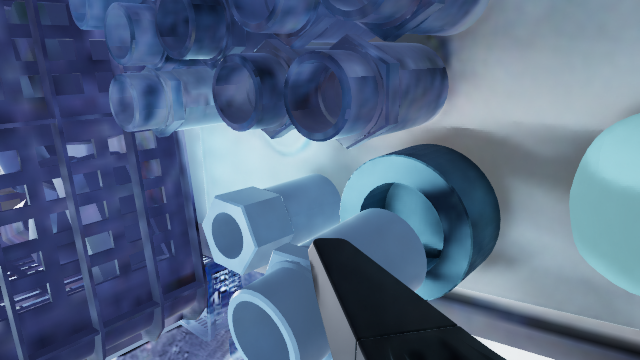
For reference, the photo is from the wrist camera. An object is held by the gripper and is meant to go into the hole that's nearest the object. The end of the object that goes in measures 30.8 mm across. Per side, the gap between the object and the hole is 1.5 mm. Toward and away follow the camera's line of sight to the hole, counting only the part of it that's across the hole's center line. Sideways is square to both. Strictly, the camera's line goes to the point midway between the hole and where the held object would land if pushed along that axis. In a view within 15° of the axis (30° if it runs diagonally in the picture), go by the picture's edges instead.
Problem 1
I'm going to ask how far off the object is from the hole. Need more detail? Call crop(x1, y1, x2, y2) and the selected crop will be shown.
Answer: crop(200, 60, 500, 360)
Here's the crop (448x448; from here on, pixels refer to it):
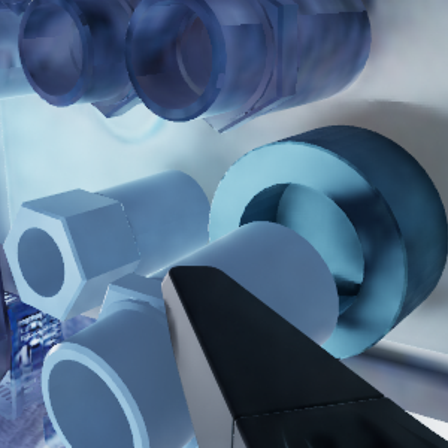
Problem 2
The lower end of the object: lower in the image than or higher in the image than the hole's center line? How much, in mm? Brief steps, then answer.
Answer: Leading end at x=277, y=286, hole at x=296, y=253
Gap along the axis ≈ 12.0 mm
Pushed straight in, it lands at x=305, y=269
Its miss has a component of 18.6 px down in the image
Scale that way ≈ 4.34 px/mm
Offset = 18.6 / 4.34 = 4.3 mm
So: 4.3 mm lower
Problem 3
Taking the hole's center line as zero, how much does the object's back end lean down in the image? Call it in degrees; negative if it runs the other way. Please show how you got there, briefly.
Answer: Leading end at x=277, y=286
50 mm back along its center line: x=114, y=400
If it were straight, that would be at x=115, y=384
The difference has a component of 13.7 px down in the image
At about 6.1 px/mm, that's 13.7 / 6.1 = 2.2 mm
Its back end leans asin(2.2 / 50) = 3° that way, so its leading end points up in the image
So: 3
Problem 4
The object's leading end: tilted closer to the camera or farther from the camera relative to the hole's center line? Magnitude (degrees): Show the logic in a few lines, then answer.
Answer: If it were straight, the object would be seen about 39° from end-on
It's seen about 42° from end-on
Its back end leans 42 - 39 = 3° farther from the camera, so its leading end points closer to the camera
So: 3° closer
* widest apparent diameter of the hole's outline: 147 px
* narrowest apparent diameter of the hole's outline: 117 px
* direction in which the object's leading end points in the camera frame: [0.65, -0.27, 0.70]
